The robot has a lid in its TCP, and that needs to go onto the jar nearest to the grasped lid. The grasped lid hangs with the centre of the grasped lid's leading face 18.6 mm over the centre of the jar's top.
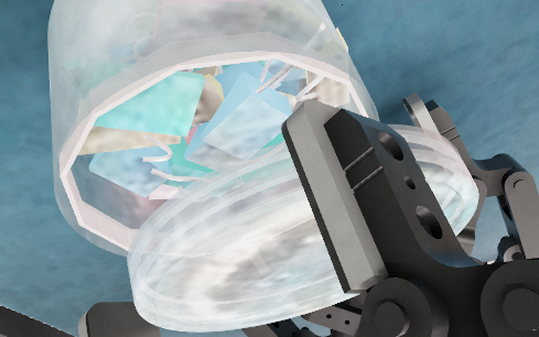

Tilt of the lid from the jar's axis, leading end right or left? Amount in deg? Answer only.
Left, 0.8°
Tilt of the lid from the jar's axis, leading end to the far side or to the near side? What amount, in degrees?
Near side, 6.2°
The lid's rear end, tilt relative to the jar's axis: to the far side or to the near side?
Far side
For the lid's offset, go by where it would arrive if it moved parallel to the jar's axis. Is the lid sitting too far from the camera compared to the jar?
Yes
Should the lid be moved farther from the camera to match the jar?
No
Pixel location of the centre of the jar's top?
(226, 176)
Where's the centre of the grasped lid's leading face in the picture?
(298, 229)
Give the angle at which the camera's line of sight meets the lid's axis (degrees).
67.6°
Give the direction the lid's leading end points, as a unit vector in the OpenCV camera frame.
[-0.29, -0.84, 0.46]
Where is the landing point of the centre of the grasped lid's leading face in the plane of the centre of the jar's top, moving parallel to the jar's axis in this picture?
(282, 181)
